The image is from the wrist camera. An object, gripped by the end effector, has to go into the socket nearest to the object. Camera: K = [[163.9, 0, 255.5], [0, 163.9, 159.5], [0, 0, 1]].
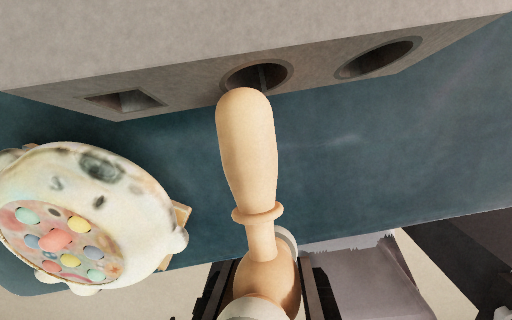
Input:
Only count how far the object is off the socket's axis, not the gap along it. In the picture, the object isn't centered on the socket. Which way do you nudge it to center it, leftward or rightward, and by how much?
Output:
Rightward, 8.8 mm
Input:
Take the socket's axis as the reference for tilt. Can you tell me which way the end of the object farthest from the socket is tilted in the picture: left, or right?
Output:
Left
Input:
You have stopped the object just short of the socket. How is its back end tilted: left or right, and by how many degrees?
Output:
Left, 3°
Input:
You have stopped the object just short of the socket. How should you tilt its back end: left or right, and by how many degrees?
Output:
Right, 3°
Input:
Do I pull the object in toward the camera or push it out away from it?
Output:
Pull it in toward the camera, 5.2 mm.
